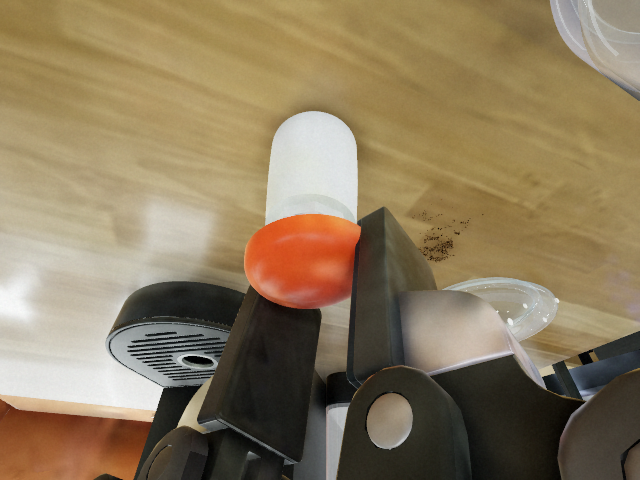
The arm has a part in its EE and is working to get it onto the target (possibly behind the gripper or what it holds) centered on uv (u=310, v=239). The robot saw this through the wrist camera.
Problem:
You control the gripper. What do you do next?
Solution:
Tilt the part's rear end 5° left and 4° to the near side, pivoting on its leading end. Move the part 14.6 mm to the far side. Then push it straight on.
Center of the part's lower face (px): (309, 255)
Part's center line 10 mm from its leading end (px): (312, 294)
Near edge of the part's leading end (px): (312, 212)
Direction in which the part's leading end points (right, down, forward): [-0.07, -0.79, 0.61]
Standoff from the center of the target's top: 18.3 mm
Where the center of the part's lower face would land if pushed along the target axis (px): (312, 203)
